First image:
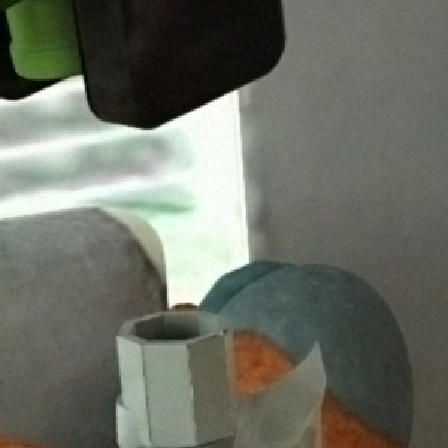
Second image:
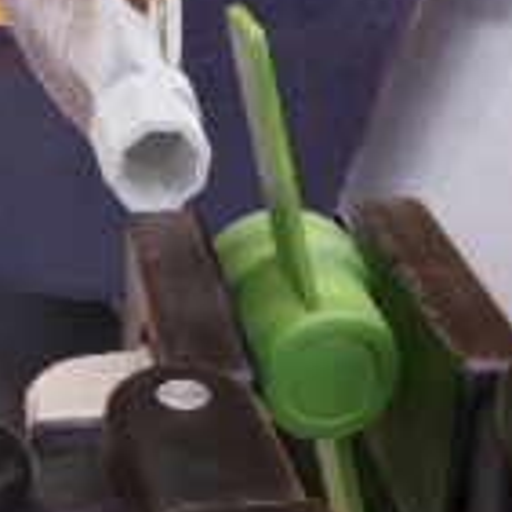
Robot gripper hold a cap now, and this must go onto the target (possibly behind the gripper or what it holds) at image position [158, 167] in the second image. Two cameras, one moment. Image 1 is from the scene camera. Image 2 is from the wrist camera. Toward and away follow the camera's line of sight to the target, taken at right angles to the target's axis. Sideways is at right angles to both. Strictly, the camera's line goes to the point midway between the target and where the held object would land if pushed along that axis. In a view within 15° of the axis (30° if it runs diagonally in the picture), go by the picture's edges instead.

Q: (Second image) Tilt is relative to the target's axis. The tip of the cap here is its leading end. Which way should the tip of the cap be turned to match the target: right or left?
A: Right

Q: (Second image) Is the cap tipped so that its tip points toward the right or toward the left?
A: Its tip points toward the left.

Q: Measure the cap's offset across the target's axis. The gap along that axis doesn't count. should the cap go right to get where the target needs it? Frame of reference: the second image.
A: no

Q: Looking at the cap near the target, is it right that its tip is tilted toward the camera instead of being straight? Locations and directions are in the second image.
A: No
